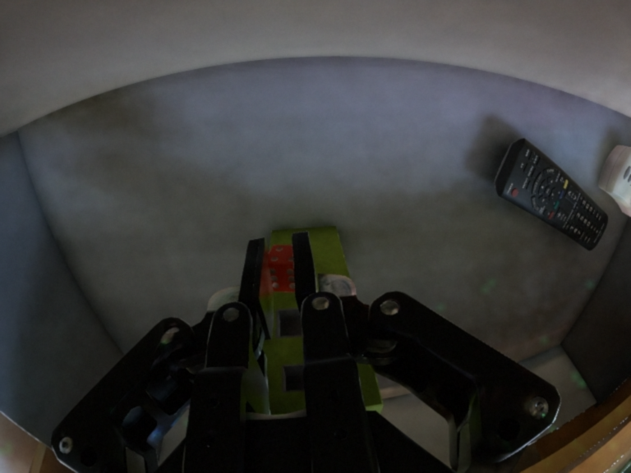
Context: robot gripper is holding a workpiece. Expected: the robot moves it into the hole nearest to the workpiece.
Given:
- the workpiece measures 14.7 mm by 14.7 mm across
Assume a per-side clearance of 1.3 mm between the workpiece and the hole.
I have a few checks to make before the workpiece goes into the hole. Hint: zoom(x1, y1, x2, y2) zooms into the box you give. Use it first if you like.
zoom(230, 210, 380, 360)
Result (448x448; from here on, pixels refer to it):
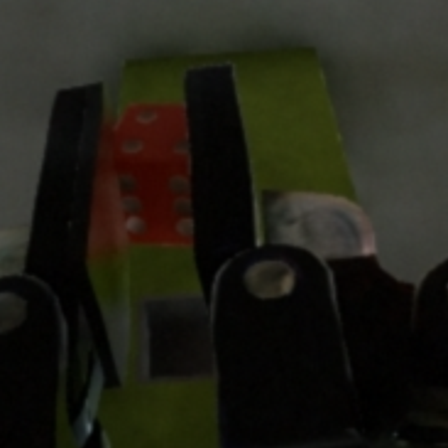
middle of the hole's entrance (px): (195,334)
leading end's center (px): (178,214)
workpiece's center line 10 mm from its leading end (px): (167,158)
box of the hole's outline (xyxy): [142, 293, 251, 378]
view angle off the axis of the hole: 42 deg
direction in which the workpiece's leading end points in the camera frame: [0.10, 0.86, 0.50]
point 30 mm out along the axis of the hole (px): (178,196)
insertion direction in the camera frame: [0.03, 0.85, 0.53]
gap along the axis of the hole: 26.8 mm
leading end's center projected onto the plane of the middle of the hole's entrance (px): (192,336)

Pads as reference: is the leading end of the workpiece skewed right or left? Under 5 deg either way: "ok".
ok

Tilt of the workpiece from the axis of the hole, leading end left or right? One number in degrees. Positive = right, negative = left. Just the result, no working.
4

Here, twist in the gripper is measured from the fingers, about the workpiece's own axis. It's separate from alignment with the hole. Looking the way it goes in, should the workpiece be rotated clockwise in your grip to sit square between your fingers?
No

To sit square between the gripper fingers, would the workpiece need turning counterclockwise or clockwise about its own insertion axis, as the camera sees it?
Counterclockwise

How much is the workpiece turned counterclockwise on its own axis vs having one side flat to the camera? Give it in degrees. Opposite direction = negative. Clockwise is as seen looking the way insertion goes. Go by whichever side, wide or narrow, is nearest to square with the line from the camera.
-21

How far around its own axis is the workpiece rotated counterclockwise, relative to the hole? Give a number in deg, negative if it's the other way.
-14
